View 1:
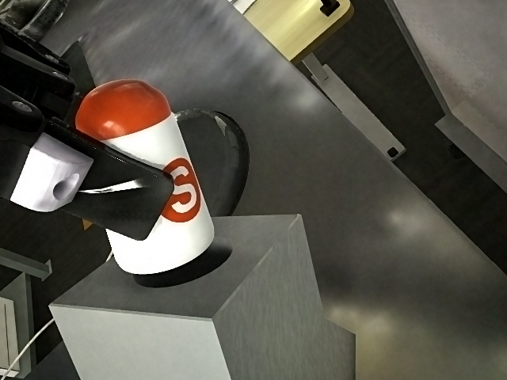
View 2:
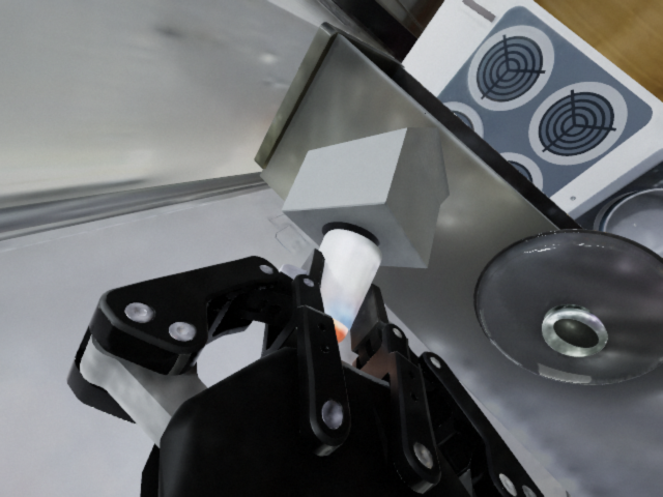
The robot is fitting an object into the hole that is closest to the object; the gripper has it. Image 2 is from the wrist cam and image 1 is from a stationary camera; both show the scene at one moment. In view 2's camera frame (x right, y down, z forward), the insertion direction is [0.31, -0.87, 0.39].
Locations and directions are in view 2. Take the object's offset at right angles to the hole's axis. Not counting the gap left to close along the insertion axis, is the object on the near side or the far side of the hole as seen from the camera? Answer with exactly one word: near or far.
near
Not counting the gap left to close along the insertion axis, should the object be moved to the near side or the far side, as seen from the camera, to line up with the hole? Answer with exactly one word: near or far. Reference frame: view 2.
far
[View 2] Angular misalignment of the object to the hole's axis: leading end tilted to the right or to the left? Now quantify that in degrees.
5° right
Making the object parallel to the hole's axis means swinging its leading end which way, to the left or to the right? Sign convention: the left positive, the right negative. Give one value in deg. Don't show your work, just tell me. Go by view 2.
5
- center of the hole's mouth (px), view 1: [183, 259]
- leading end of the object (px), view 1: [166, 245]
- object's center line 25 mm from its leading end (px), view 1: [145, 181]
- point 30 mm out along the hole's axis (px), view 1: [157, 180]
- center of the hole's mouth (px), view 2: [350, 238]
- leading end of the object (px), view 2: [353, 246]
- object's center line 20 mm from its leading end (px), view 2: [340, 276]
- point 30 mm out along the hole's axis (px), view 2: [335, 284]
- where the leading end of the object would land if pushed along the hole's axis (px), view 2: [356, 237]
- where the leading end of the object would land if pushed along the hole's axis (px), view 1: [171, 260]
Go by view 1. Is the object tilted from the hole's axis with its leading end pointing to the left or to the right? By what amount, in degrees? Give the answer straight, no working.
0°
